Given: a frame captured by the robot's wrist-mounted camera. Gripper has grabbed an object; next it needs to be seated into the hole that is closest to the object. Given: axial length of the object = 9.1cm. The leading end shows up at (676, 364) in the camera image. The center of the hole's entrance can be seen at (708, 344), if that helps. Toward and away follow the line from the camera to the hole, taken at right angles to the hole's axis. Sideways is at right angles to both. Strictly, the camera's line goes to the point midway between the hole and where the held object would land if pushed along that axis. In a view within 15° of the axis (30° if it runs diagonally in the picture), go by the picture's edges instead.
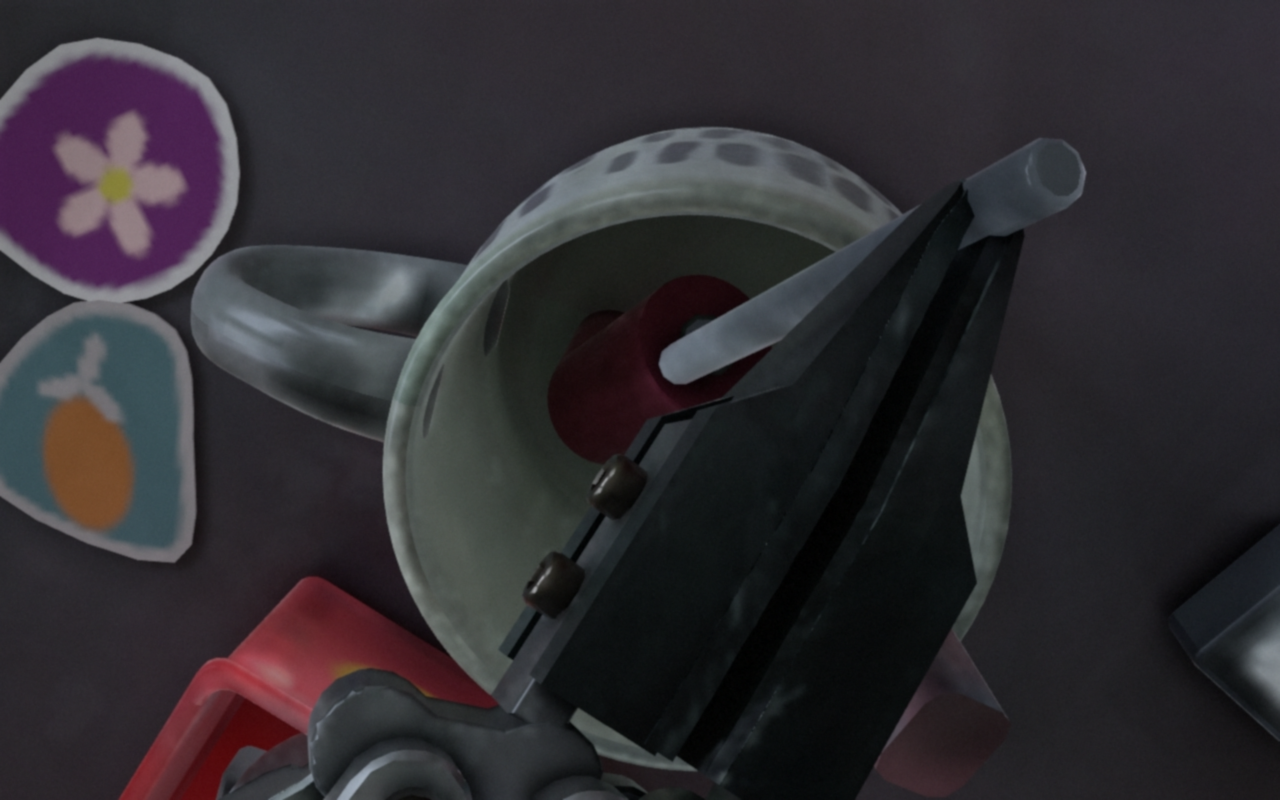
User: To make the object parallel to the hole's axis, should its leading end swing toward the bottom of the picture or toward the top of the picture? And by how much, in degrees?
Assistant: Down, 1 degree
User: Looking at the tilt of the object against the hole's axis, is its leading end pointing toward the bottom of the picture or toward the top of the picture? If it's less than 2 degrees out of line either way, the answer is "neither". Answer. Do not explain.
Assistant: neither
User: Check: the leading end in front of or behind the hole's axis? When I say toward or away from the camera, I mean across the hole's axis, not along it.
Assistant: In front
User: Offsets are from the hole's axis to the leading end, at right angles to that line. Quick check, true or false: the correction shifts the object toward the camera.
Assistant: False
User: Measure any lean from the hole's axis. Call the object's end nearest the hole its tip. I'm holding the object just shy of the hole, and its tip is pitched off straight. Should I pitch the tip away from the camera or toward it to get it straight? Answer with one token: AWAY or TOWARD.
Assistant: TOWARD
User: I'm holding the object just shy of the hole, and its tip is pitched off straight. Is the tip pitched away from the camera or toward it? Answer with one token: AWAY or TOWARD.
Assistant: AWAY
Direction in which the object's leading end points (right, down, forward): [-0.34, 0.16, 0.93]
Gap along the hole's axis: 1.2 mm
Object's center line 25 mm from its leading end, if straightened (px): (754, 320)
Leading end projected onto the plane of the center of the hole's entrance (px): (673, 366)
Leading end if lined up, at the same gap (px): (711, 342)
